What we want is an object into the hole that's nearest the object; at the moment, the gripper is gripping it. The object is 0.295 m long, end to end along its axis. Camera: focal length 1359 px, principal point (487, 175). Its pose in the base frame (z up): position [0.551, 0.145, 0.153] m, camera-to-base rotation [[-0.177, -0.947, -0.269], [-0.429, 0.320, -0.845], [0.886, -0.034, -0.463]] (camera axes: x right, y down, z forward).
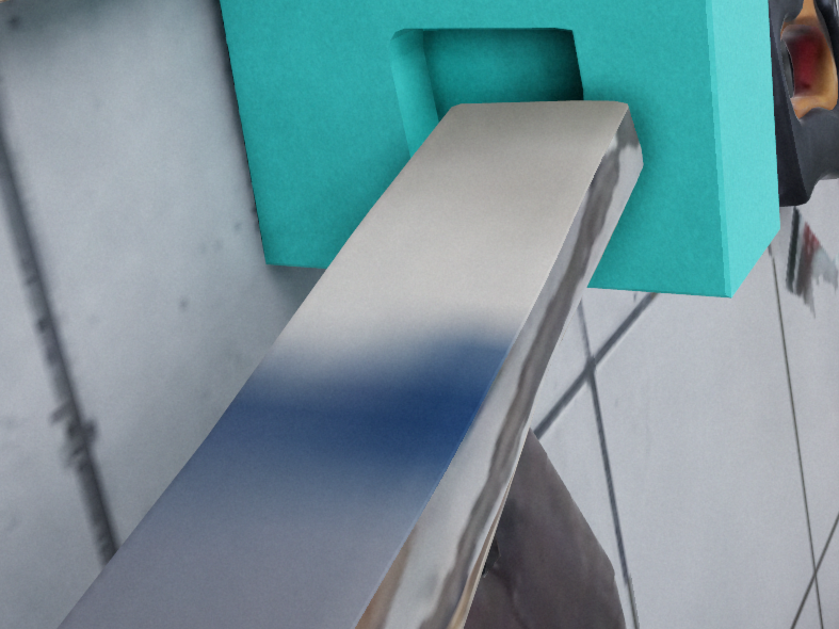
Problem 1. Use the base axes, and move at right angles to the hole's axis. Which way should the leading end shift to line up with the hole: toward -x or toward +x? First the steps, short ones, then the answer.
Move to the right ≈ -13.5 mm, along [-0.20, 0.00, 0.98]
Move toward the bottom of the picture ≈ -7.3 mm, along [-0.98, 0.00, -0.20]
x: -13.5 × -0.2 + -7.3 × -0.98 = 9.9 mm
Final answer: +x
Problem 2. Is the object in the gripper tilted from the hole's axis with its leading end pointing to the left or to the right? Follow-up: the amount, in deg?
Left, 5°
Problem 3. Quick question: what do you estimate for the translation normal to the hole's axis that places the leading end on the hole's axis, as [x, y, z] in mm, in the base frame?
[9.8, 0.0, -11.9]
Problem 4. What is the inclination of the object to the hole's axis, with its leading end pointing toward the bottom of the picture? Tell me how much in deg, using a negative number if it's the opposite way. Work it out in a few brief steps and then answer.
Leading end at (548, 151)
50 mm back along its center line: (444, 342)
If it were straight, that would be at (407, 261)
The difference has a component of 80.6 px toward the bottom of the picture
At about 6.41 px/mm, that's 80.6 / 6.41 = 12.6 mm
Its tail end leans asin(12.6 / 50) = 15° that way, so its leading end points toward the top of the picture
Final answer: -15
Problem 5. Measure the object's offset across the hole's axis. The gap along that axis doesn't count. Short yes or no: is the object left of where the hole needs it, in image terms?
No
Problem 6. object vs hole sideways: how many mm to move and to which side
13.5 mm, left
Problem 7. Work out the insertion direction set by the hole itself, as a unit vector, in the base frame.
[0.00, -1.00, 0.00]
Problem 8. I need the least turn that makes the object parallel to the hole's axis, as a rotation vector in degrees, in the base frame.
[-2, 0, -15]
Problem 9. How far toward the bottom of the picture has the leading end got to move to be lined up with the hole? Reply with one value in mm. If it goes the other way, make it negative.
-7.3
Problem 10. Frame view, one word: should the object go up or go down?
up
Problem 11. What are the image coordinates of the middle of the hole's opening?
(485, 94)
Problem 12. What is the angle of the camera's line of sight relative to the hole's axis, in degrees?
30°
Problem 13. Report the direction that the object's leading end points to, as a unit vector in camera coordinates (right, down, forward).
[0.33, -0.56, 0.76]
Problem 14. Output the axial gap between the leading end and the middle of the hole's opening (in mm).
3.8 mm
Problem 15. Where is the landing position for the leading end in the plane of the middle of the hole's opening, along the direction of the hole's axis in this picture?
(556, 145)
